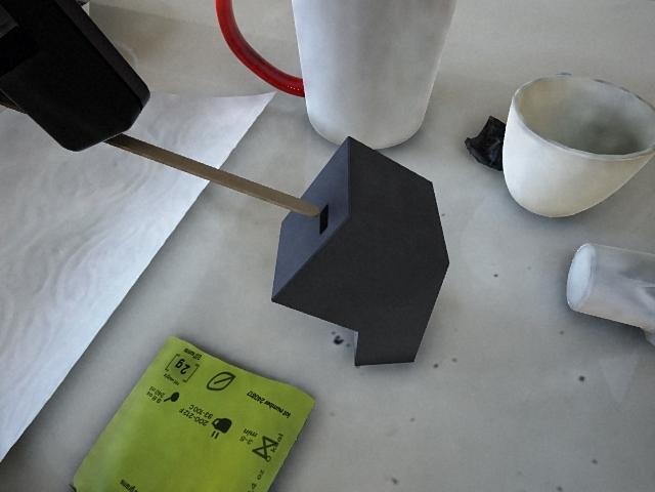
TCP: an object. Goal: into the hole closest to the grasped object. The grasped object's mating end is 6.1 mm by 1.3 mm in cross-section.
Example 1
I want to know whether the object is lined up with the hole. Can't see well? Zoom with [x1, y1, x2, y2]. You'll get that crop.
[210, 140, 350, 280]
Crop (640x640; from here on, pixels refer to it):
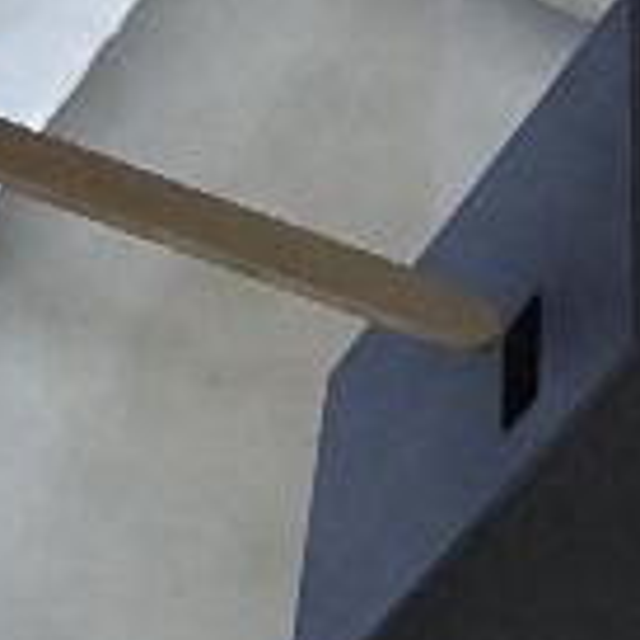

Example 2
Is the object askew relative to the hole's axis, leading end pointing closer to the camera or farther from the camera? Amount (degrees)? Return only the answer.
9° closer

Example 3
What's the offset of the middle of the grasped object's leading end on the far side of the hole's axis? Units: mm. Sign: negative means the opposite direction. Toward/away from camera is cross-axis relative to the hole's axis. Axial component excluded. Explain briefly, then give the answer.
Leading end at (495, 332), hole at (520, 363)
Gap along the axis ≈ 1.2 mm
Pushed straight in, it lands at (512, 340)
Its miss has a component of 16.8 px farther from the camera
Scale that way ≈ 5.58 px/mm
Offset = 16.8 / 5.58 = 3.0 mm
=> 3.0

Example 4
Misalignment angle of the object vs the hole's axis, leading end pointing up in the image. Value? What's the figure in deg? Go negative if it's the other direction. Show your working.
Leading end at (495, 332)
20 mm back along its center line: (186, 217)
If it were straight, that would be at (200, 195)
The difference has a component of 26.5 px down in the image
At about 17.07 px/mm, that's 26.5 / 17.07 = 1.6 mm
Its tail end leans asin(1.6 / 20) = 5° that way, so its leading end points up in the image
=> 5

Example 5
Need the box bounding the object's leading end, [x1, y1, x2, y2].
[489, 301, 501, 363]

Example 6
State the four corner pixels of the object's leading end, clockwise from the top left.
(501, 301), (496, 350), (489, 363), (494, 314)

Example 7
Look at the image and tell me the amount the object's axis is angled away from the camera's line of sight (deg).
80

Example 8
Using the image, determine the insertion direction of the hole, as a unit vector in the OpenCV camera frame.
[0.85, 0.37, 0.38]

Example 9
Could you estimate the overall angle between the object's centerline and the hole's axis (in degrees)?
10

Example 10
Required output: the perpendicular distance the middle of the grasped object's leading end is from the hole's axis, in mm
3.2
